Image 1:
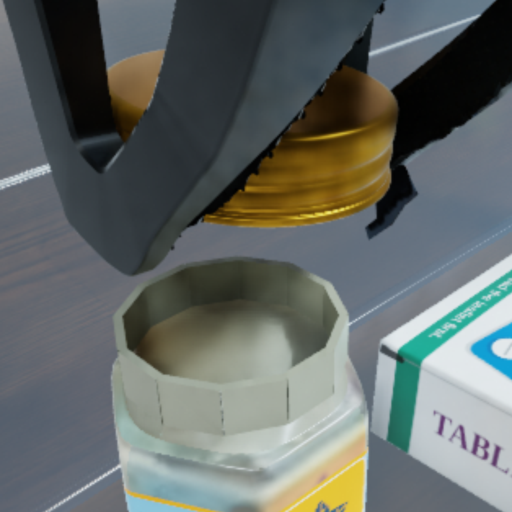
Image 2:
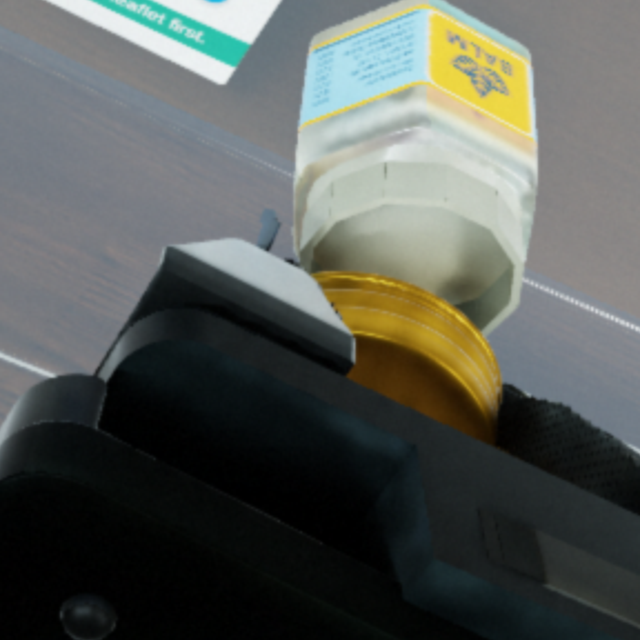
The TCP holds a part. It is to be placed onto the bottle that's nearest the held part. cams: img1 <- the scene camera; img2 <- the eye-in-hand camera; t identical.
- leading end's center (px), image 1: (246, 164)
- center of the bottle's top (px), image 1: (230, 315)
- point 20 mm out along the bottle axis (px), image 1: (221, 193)
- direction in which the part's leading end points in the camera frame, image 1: [-0.09, 0.83, 0.54]
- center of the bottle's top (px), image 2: (409, 279)
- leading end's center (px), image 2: (357, 378)
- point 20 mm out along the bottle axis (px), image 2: (406, 380)
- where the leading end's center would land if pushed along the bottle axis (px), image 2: (365, 270)
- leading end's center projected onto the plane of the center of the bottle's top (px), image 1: (253, 292)
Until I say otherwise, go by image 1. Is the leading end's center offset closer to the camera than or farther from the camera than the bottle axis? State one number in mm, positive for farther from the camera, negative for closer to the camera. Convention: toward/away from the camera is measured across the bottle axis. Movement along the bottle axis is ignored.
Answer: 6.0
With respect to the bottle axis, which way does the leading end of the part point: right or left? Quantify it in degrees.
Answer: left, 6°
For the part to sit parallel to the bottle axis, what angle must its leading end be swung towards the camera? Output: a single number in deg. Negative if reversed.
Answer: -2
